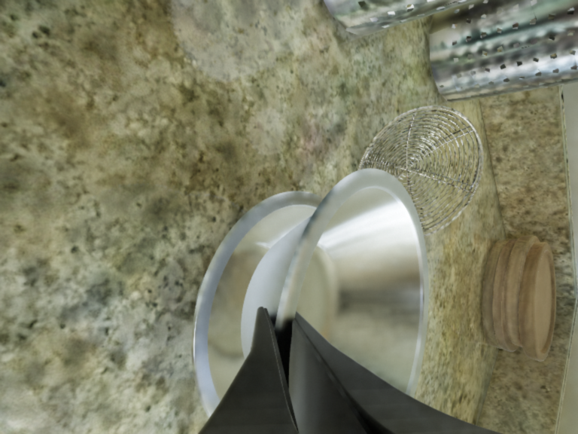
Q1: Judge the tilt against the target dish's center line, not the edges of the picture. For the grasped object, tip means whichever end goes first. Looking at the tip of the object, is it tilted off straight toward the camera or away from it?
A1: Toward
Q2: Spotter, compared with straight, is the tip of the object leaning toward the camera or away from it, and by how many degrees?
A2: Toward the camera, 4°
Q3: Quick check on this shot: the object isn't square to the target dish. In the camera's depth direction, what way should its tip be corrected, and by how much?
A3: Away from the camera, 4°
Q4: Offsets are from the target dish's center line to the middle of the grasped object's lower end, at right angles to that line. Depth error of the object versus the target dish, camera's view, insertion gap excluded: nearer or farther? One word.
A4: nearer
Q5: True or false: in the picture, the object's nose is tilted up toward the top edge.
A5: False
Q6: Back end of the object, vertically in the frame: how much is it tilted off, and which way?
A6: 2°, up
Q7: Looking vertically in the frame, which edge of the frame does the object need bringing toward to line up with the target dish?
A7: The bottom edge
